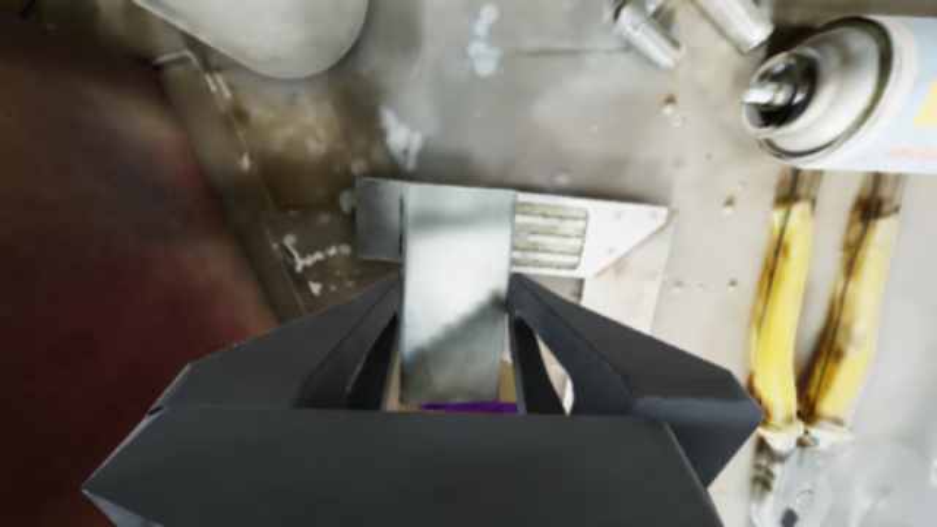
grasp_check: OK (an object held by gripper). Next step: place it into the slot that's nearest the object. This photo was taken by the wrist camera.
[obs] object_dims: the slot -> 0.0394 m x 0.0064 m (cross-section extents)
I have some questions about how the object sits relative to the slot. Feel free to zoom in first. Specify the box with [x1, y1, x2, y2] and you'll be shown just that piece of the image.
[280, 150, 600, 470]
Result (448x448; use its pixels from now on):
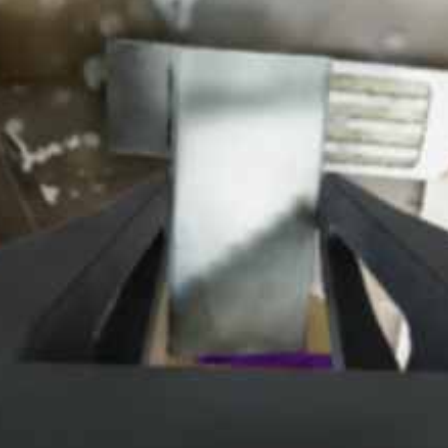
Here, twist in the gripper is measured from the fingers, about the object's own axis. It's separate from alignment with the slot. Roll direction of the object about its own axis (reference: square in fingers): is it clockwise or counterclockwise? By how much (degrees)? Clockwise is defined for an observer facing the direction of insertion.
Counterclockwise, 5°
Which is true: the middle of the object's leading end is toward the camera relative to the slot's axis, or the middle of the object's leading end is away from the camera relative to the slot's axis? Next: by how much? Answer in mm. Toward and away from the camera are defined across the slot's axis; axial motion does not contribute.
Away, 2.9 mm
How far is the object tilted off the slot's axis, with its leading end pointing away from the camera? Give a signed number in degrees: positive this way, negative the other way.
1
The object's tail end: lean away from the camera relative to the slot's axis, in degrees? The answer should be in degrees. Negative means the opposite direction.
-1
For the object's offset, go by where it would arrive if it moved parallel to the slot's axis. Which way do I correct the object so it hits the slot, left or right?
right
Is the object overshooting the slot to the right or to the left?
left
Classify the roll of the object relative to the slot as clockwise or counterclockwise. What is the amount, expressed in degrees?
Counterclockwise, 6°
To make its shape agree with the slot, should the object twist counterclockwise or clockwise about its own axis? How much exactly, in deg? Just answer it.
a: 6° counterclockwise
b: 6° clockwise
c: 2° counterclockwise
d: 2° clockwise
b
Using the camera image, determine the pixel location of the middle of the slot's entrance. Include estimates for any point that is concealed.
[275, 359]
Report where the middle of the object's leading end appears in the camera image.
[237, 349]
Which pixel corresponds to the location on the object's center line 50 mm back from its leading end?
[247, 173]
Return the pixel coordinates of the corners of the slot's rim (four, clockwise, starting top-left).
[203, 349], [345, 355], [350, 369], [201, 364]
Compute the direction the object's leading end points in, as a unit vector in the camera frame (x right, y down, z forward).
[-0.06, 0.97, 0.22]
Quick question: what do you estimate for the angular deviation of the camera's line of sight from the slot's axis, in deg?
56°
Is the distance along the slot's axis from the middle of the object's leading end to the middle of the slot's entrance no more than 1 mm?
Yes
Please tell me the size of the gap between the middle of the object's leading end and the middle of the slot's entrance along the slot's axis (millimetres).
0.3 mm
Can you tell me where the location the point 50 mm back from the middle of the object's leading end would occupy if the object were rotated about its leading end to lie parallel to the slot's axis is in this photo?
[246, 173]
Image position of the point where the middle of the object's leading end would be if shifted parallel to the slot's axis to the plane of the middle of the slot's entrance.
[237, 350]
